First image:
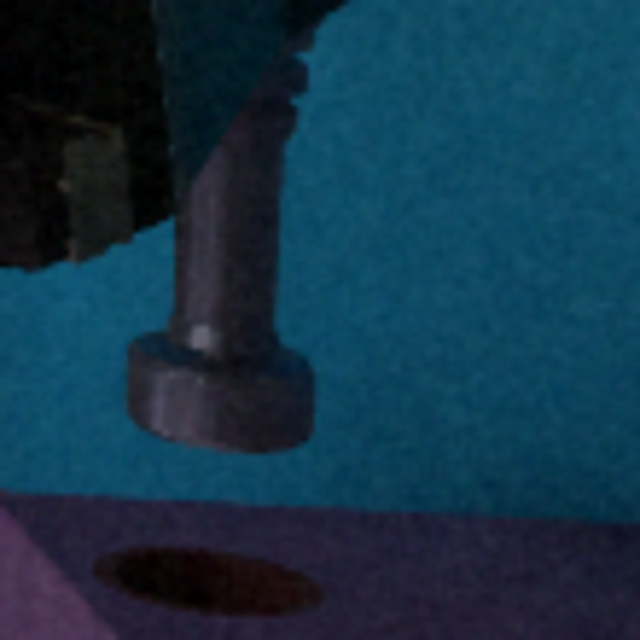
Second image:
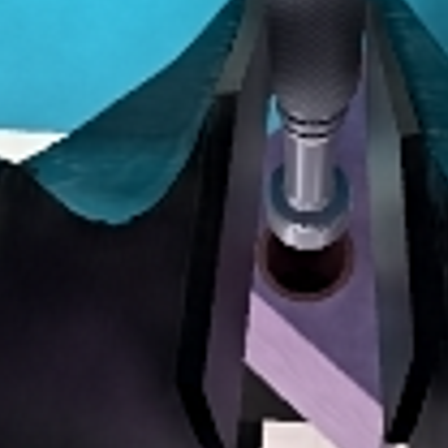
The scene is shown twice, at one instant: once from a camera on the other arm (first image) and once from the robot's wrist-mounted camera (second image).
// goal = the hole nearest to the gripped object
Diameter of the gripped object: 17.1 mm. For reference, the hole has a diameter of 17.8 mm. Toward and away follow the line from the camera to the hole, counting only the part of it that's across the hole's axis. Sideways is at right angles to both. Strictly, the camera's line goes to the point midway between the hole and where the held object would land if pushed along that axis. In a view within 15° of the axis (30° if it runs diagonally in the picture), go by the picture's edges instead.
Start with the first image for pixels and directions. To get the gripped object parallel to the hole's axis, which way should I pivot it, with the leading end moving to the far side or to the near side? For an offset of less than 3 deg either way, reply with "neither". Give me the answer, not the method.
neither
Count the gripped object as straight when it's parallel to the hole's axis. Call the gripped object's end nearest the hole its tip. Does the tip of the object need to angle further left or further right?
Further left
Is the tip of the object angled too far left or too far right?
Too far right
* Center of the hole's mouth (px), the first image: [210, 581]
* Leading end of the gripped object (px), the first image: [220, 428]
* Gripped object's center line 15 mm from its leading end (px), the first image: [225, 291]
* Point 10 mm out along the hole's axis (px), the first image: [217, 494]
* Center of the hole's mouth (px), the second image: [305, 254]
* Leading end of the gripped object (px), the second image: [308, 212]
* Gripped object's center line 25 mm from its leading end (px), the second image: [310, 142]
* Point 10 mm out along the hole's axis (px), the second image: [307, 230]
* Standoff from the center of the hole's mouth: 17.4 mm
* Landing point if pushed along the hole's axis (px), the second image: [305, 255]
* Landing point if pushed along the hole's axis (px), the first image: [209, 582]
